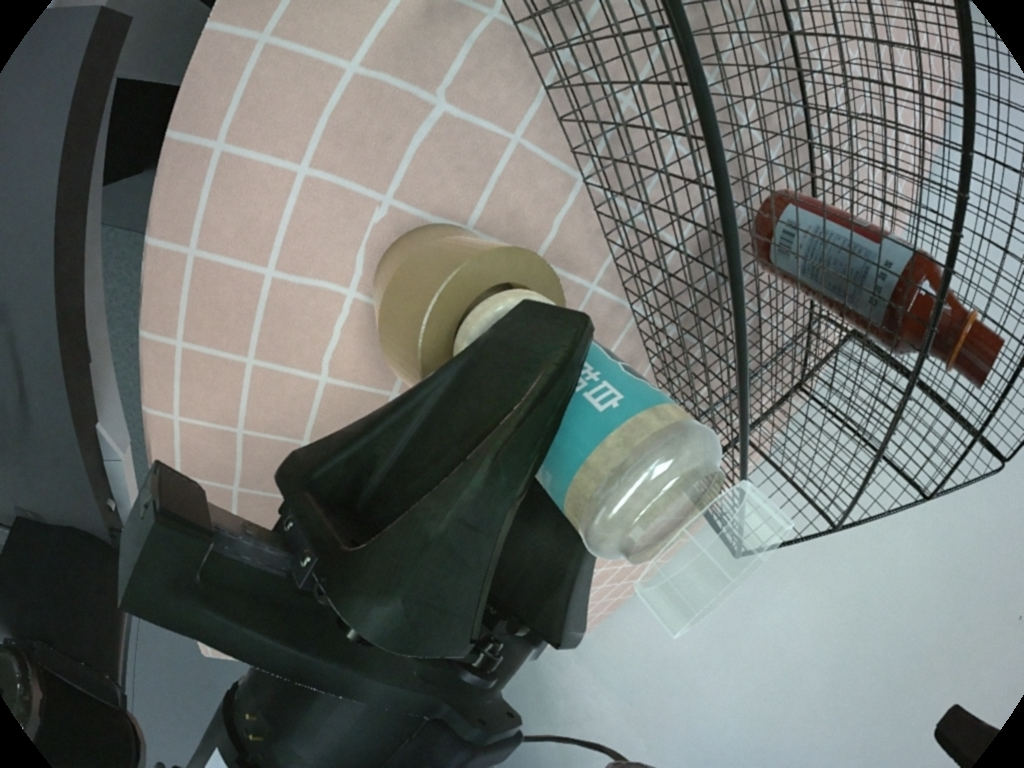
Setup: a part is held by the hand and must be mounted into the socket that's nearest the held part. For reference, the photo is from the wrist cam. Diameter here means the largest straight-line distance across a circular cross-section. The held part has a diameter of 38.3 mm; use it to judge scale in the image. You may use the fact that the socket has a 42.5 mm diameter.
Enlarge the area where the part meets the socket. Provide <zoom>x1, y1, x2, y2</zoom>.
<zoom>310, 10, 910, 610</zoom>
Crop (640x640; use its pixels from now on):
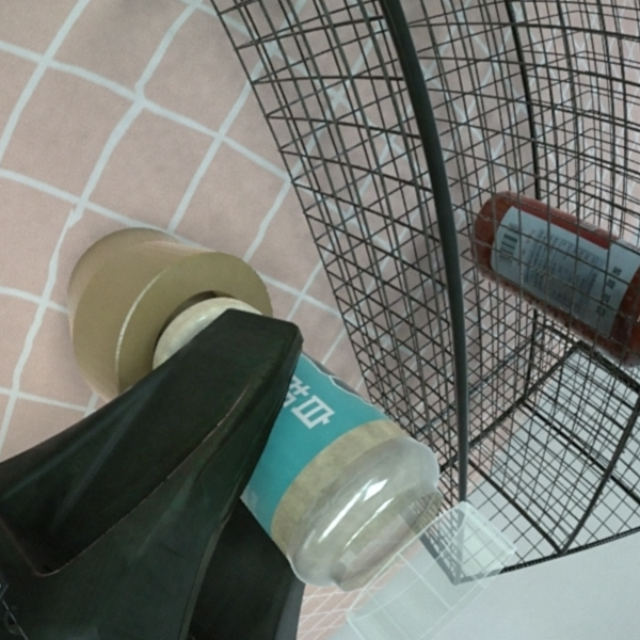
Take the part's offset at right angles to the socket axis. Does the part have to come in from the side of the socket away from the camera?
No
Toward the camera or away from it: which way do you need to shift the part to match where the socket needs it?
Away
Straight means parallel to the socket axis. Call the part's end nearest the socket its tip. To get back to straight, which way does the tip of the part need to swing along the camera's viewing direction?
Toward the camera
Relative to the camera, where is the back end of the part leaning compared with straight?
Toward the camera
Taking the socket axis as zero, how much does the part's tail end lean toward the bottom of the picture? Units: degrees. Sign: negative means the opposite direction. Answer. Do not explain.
13
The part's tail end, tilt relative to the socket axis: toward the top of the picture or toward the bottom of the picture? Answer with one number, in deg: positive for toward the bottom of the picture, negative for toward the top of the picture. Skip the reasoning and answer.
13
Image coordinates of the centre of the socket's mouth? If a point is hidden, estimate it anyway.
(205, 352)
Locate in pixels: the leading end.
(208, 353)
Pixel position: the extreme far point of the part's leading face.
(246, 373)
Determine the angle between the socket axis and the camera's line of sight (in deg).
44°
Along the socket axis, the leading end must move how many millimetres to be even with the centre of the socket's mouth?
11 mm
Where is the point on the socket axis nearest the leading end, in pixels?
(226, 362)
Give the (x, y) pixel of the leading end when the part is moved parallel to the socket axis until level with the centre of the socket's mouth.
(187, 343)
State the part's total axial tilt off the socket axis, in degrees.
14°
